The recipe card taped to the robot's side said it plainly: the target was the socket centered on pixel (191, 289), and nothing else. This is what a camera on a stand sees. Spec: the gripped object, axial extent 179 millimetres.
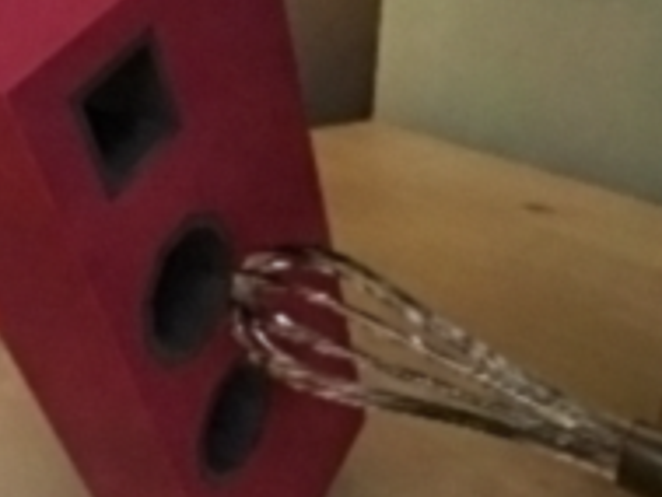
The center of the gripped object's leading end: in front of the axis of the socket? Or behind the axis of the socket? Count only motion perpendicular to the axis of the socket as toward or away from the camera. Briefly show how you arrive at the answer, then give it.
Leading end at (238, 285), socket at (191, 289)
Gap along the axis ≈ 15.7 mm
Pushed straight in, it lands at (154, 258)
Its miss has a component of 45.3 px toward the viewer
Scale that way ≈ 3.39 px/mm
Offset = 45.3 / 3.39 = 13.4 mm
Answer: in front

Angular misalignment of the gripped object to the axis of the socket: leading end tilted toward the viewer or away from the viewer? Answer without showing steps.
away

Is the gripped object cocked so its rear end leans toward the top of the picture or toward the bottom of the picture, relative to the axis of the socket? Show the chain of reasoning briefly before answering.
Leading end at (238, 285)
50 mm back along its center line: (580, 431)
If it were straight, that would be at (592, 396)
The difference has a component of 36.4 px toward the bottom of the picture
At about 8.8 px/mm, that's 36.4 / 8.8 = 4.1 mm
Its rear end leans asin(4.1 / 50) = 5° that way, so its leading end points toward the top of the picture
Answer: down

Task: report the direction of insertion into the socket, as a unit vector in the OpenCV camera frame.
[-0.85, -0.17, 0.49]

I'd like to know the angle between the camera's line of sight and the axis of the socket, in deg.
58 degrees
